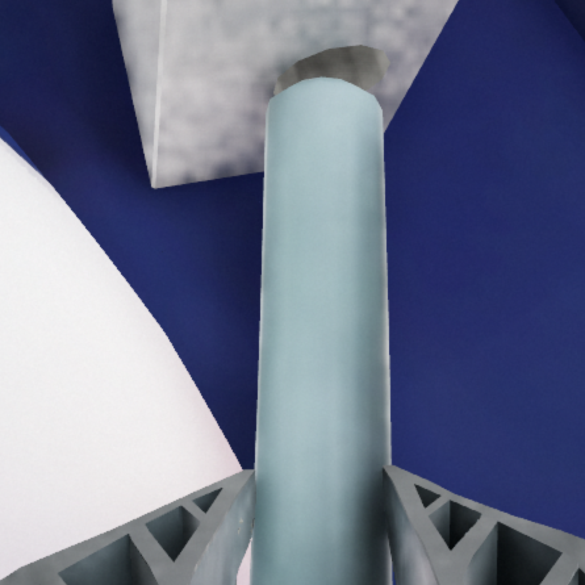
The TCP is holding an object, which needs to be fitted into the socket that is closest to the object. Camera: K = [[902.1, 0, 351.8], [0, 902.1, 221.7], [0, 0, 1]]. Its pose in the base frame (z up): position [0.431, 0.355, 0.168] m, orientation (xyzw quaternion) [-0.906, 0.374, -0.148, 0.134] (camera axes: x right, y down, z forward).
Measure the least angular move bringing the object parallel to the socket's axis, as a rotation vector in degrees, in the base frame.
[1, -1, 16]
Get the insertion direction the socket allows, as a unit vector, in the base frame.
[0.52, 0.86, 0.00]
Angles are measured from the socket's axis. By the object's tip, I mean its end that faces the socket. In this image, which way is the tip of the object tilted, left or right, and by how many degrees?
Right, 15 degrees
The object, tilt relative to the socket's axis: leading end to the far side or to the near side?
far side
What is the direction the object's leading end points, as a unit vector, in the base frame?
[0.73, 0.68, -0.02]
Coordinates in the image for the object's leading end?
[324, 96]
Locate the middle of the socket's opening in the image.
[332, 78]
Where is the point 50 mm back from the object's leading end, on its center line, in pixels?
[321, 422]
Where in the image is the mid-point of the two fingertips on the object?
[318, 484]
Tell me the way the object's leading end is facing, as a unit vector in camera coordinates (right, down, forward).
[0.00, -0.93, 0.38]
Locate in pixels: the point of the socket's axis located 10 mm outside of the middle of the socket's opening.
[348, 134]
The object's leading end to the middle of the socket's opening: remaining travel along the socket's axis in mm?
2.8 mm
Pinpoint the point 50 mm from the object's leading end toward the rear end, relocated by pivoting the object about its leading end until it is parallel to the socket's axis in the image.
[416, 412]
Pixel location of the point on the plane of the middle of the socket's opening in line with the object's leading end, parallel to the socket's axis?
[320, 80]
